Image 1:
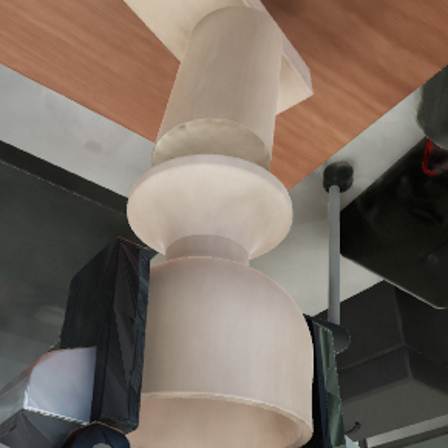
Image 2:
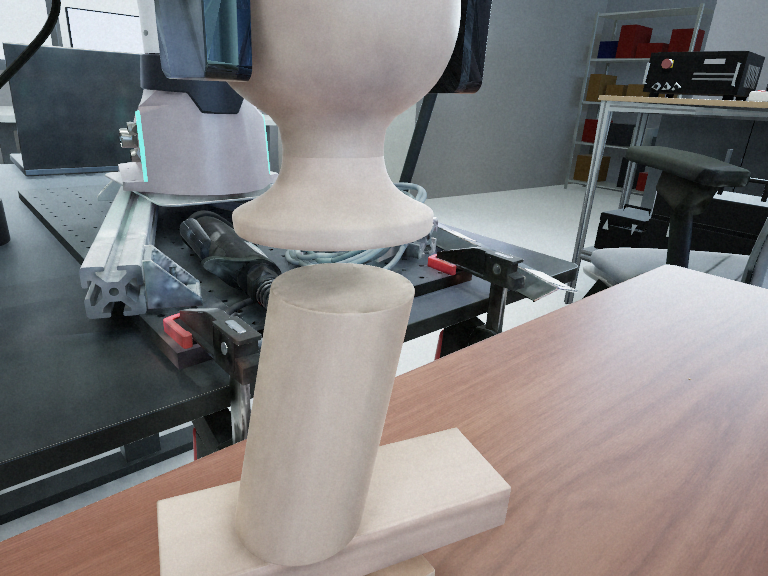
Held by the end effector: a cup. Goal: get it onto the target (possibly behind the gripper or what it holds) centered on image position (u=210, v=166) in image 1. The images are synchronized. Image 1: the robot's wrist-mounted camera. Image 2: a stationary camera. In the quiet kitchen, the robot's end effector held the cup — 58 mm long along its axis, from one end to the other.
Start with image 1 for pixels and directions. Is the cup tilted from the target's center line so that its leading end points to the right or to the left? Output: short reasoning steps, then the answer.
Leading end at (209, 207)
50 mm back along its center line: (199, 397)
If it were straight, that would be at (208, 393)
The difference has a component of 8.9 px to the left
At about 4.8 px/mm, that's 8.9 / 4.8 = 1.9 mm
Its tail end leans asin(1.9 / 50) = 2° that way, so its leading end points to the right
Answer: right
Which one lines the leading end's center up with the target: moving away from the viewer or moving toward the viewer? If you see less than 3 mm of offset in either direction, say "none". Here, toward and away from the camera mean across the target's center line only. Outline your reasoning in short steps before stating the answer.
Image 1: leading end at (209, 207), target at (210, 166)
Image 2: leading end at (335, 229), target at (343, 284)
Let g be the gap along the axis, d the offset away from image 1's camera, and s the offset to the right in image 1
s ≈ -0.2 mm
In image 1 it looks 10.2 mm out along the axis: 0.72 g + 0.7 d = 10.2
In image 2 it looks -2.1 mm across the axis (right is positive): -0.96 d - 0.28 s = -2.1
Solving: g = 12.0 mm, d = 2.2 mm
Answer: none
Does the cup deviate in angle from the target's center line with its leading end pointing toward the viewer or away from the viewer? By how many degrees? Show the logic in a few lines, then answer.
Leading end at (209, 207)
50 mm back along its center line: (199, 397)
If it were straight, that would be at (208, 393)
The difference has a component of 5.0 px away from the viewer
At about 1.84 px/mm, that's 5.0 / 1.84 = 2.7 mm
Its tail end leans asin(2.7 / 50) = 3° that way, so its leading end points toward the viewer
Answer: 3° toward
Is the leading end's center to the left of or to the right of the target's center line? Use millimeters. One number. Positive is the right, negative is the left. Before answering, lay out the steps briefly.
Leading end at (209, 207), target at (210, 166)
Gap along the axis ≈ 12.1 mm
Pushed straight on, it lands at (210, 172)
Its miss has a component of 0.6 px to the left
Scale that way ≈ 3.8 px/mm
Offset = 0.6 / 3.8 = 0.2 mm
Answer: -0.2
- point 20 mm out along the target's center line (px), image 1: (210, 226)
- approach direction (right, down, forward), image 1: [0.03, -0.83, 0.55]
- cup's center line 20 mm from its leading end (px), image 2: (333, 130)
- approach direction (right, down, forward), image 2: [-0.06, 0.93, 0.36]
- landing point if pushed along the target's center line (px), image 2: (333, 282)
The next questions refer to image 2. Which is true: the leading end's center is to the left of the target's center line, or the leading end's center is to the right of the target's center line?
left
